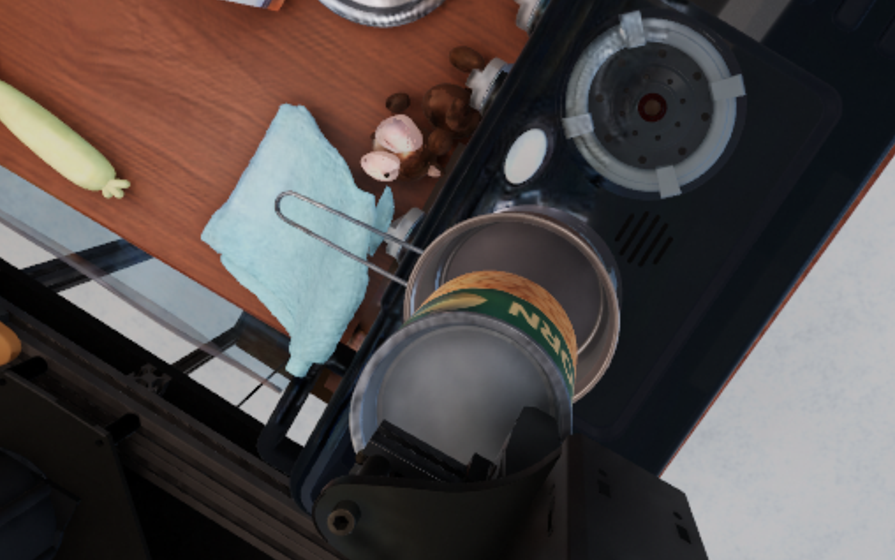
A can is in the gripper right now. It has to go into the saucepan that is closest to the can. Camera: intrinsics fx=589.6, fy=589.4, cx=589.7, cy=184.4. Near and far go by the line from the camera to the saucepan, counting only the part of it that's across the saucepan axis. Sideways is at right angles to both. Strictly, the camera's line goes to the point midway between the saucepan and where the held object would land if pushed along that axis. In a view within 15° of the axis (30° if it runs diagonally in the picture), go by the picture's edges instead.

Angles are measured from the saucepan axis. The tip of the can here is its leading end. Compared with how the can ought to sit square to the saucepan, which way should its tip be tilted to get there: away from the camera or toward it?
Toward it
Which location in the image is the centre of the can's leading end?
[493, 352]
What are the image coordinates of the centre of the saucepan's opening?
[510, 320]
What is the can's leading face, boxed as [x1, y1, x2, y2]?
[409, 270, 576, 431]
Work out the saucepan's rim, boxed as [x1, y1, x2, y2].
[410, 221, 611, 413]
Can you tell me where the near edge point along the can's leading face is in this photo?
[530, 279]
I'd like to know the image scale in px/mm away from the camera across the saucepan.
2.1
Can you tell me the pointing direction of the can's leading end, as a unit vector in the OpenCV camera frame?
[0.01, -0.10, 0.99]
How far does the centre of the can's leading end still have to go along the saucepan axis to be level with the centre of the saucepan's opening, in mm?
31.9 mm
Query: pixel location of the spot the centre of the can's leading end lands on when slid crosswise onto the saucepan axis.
[494, 351]
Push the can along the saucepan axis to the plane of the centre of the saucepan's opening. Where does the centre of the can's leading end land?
[509, 320]
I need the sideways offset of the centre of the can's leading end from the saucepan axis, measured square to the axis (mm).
0.4 mm
